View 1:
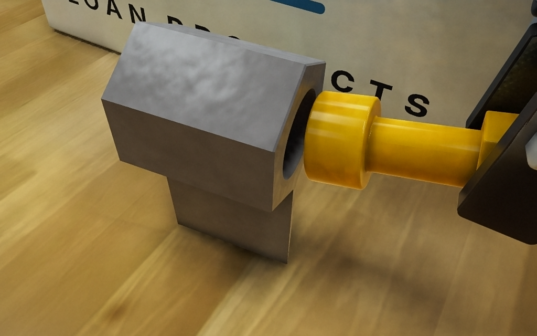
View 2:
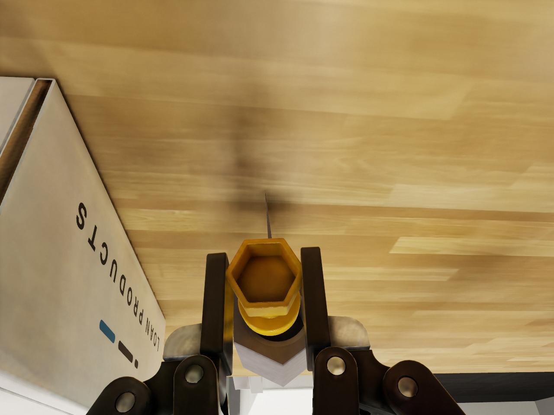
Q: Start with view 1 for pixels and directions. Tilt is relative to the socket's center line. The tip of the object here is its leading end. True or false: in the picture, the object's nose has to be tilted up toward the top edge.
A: True
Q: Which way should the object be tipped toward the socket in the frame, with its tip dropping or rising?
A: rising
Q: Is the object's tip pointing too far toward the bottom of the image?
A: Yes
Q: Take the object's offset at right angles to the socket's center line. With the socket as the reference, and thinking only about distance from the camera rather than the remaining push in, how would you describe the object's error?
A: Further from the camera than the target
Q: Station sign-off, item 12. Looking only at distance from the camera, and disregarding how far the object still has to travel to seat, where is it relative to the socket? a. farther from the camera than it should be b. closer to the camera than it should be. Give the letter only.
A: a
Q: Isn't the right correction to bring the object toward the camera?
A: Yes
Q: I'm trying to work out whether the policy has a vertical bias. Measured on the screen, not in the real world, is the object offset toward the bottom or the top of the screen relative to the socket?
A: Top
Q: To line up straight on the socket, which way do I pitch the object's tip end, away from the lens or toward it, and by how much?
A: Toward the lens, 6°
